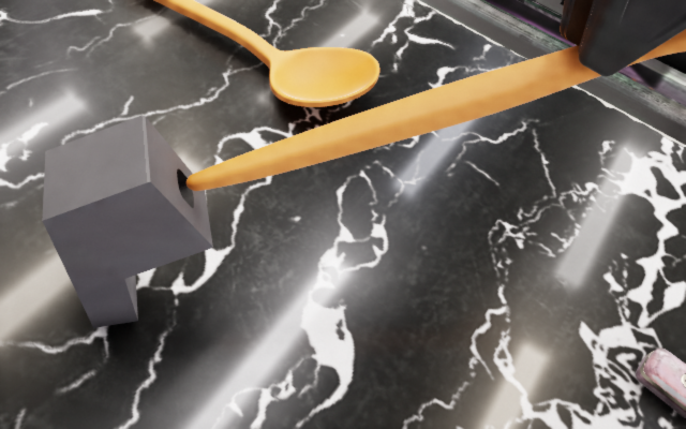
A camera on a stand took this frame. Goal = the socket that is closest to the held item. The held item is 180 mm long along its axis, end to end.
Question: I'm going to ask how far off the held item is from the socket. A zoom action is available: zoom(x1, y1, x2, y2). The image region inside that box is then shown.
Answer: zoom(120, 90, 280, 250)
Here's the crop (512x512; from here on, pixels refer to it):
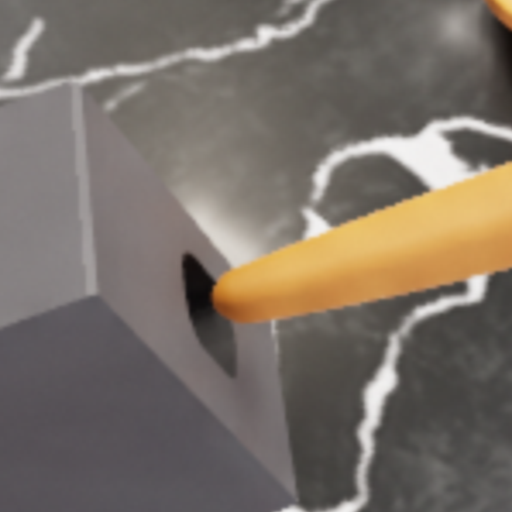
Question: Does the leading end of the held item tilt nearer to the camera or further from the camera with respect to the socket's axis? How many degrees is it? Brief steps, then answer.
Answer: If it were straight, the held item would be seen about 73° from end-on
It's seen about 75° from end-on
Its back end leans 75 - 73 = 2° further from the camera, so its leading end points nearer to the camera
Final answer: 2 deg nearer
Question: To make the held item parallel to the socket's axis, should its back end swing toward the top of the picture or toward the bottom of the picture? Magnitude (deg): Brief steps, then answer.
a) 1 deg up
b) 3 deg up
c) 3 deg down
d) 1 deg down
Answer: Leading end at [214, 304]
20 mm back along its center line: [463, 227]
If it were straight, that would be at [457, 216]
The difference has a component of 12.7 px toward the bottom of the picture
At about 13.3 px/mm, that's 12.7 / 13.3 = 1.0 mm
Its back end leans asin(1.0 / 20) = 3° that way, so its leading end points toward the top of the picture
Final answer: b
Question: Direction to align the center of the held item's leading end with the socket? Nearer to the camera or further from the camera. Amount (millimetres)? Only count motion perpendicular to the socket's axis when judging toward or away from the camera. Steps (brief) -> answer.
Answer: Leading end at [214, 304], socket at [211, 315]
Gap along the axis ≈ 0.9 mm
Pushed straight in, it lands at [202, 308]
Its miss has a component of 5.4 px nearer to the camera
Scale that way ≈ 4.06 px/mm
Offset = 5.4 / 4.06 = 1.3 mm
Final answer: 1.3 mm further
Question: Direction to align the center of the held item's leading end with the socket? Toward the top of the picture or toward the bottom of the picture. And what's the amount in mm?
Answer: 0.8 mm down
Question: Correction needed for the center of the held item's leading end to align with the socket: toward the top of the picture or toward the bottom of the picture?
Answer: Down
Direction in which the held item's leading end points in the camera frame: [-0.96, 0.29, 0.02]
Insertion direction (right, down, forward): [-0.94, 0.33, 0.07]
